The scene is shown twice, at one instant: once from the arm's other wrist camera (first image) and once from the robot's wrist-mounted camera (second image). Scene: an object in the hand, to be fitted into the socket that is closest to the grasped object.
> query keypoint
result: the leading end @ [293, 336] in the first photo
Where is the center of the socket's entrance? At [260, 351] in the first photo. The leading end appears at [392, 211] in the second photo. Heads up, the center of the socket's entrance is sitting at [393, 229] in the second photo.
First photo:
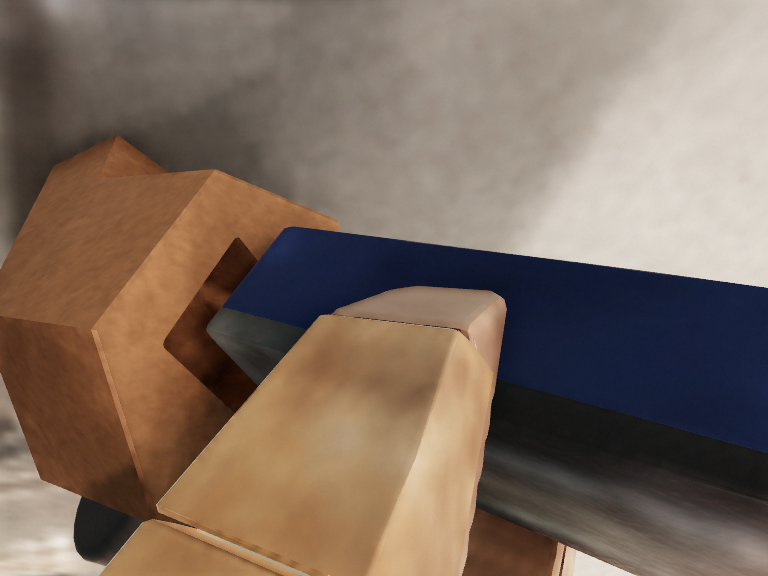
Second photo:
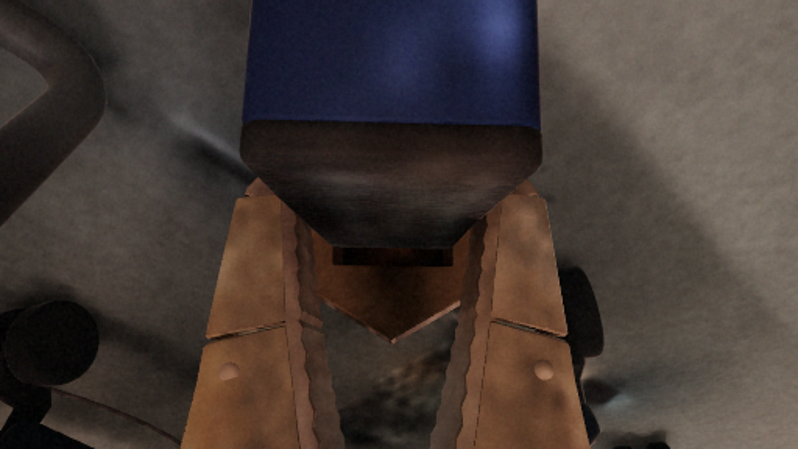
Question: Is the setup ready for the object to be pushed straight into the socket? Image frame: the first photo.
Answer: No. Swing the object's back end 7 degrees toward the top of the picture and 3 degrees away from the viewer, pivoting on its leading end. Shift the object 4.8 mm toward the bottom of the picture and 2.3 mm toward the viewer. Then slide it straight in.
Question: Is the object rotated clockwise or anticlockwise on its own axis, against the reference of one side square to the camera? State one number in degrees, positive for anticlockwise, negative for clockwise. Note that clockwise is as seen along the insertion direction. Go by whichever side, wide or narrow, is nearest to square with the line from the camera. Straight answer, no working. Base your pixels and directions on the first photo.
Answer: -26
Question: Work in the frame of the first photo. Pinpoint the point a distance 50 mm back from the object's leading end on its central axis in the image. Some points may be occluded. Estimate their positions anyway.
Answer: [458, 384]
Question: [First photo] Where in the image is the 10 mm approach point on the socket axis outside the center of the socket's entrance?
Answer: [289, 355]
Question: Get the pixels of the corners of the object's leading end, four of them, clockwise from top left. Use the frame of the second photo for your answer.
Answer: [337, 174], [448, 176], [448, 249], [334, 247]
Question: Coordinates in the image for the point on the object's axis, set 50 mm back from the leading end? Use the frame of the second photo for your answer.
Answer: [392, 180]
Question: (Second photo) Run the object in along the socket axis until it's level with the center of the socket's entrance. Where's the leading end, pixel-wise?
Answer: [392, 217]
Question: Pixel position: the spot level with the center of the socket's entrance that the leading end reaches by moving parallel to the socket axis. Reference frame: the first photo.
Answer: [269, 334]
